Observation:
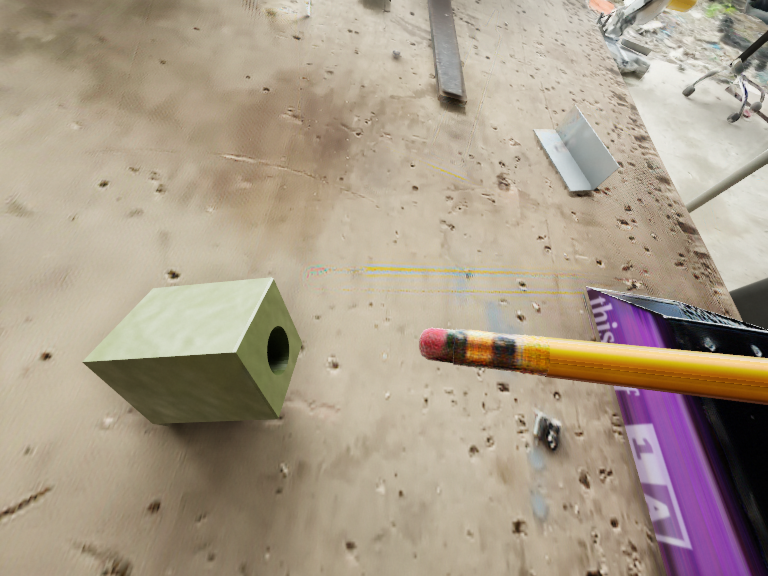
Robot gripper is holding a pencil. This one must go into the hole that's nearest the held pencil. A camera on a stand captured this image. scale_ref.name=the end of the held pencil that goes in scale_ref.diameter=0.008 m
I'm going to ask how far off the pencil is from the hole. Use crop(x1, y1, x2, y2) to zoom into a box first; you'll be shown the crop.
crop(80, 80, 510, 510)
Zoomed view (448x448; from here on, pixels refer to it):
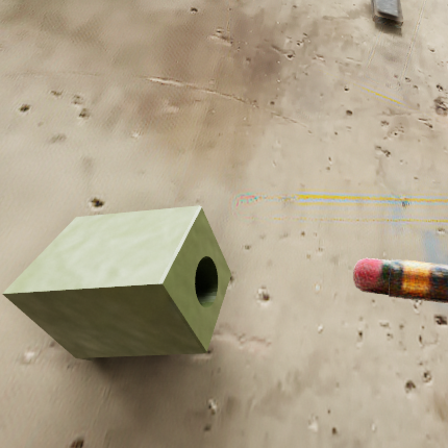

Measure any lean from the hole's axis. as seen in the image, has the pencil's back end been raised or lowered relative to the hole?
it's been lowered.

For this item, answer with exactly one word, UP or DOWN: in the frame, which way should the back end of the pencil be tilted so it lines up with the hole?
UP

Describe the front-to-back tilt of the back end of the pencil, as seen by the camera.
Leaning toward the camera

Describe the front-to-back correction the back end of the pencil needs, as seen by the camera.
Leaning away from the camera

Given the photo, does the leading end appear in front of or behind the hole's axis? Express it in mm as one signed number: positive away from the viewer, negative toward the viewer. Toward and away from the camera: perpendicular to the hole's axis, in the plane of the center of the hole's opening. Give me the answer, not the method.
-0.4

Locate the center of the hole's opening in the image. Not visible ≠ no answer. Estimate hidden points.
[207, 281]

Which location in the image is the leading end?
[353, 273]

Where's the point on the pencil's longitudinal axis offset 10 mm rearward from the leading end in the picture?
[400, 278]

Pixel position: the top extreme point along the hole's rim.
[207, 256]

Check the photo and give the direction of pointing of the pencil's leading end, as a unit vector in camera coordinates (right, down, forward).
[-0.96, -0.06, 0.26]

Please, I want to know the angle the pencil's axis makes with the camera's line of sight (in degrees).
82°

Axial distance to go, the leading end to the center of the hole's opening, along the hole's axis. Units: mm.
33.5 mm

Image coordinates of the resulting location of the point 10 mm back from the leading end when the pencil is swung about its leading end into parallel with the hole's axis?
[400, 270]

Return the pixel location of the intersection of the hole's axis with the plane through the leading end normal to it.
[353, 272]

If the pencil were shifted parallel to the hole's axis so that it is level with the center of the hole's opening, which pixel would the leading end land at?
[206, 282]
